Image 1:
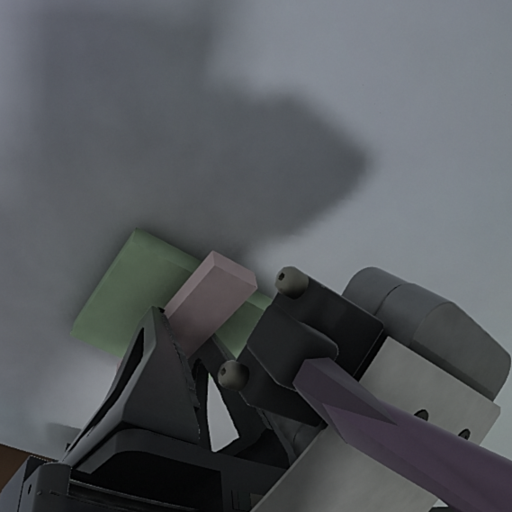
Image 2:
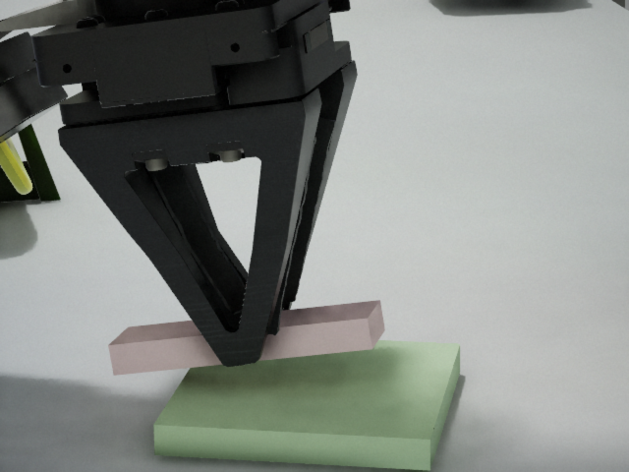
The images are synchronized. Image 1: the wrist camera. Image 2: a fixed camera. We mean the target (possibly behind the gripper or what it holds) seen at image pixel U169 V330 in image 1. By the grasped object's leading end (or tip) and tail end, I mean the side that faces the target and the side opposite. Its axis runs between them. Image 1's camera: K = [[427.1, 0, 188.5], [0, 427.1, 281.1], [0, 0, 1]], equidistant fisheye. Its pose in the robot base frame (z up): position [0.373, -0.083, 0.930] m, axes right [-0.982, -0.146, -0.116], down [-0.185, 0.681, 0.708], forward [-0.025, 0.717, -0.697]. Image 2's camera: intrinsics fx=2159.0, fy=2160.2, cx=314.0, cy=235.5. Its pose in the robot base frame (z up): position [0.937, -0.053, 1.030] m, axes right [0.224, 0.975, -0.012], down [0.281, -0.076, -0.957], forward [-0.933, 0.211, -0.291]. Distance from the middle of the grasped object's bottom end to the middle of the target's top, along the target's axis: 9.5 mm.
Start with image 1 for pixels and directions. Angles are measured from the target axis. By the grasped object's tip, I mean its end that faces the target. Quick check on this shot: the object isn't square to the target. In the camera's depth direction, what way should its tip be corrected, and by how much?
Toward the camera, 7°
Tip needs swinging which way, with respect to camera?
Toward the camera.
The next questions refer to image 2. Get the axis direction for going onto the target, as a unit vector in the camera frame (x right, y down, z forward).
[0.01, 0.96, 0.29]
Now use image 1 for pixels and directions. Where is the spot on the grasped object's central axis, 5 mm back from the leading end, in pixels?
(178, 332)
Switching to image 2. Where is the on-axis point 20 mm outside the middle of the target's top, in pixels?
(313, 316)
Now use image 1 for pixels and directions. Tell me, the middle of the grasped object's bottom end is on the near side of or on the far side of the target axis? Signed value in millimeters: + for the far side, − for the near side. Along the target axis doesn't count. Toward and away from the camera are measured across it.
-18.0
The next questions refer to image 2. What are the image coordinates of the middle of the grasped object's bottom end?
(249, 352)
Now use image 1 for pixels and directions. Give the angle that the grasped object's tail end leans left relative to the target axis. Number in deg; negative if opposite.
-7
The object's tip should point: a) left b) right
b
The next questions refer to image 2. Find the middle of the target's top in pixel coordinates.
(314, 382)
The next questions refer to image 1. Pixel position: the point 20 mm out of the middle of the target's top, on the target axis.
(163, 366)
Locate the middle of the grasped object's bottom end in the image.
(178, 323)
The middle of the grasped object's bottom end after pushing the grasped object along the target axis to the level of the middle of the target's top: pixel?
(181, 306)
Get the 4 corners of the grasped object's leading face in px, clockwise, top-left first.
(212, 250), (254, 272), (153, 378), (116, 364)
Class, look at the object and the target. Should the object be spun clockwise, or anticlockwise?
anticlockwise
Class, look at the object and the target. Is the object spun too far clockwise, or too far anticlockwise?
clockwise
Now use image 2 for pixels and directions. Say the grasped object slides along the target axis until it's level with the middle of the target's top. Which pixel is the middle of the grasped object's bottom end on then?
(250, 384)
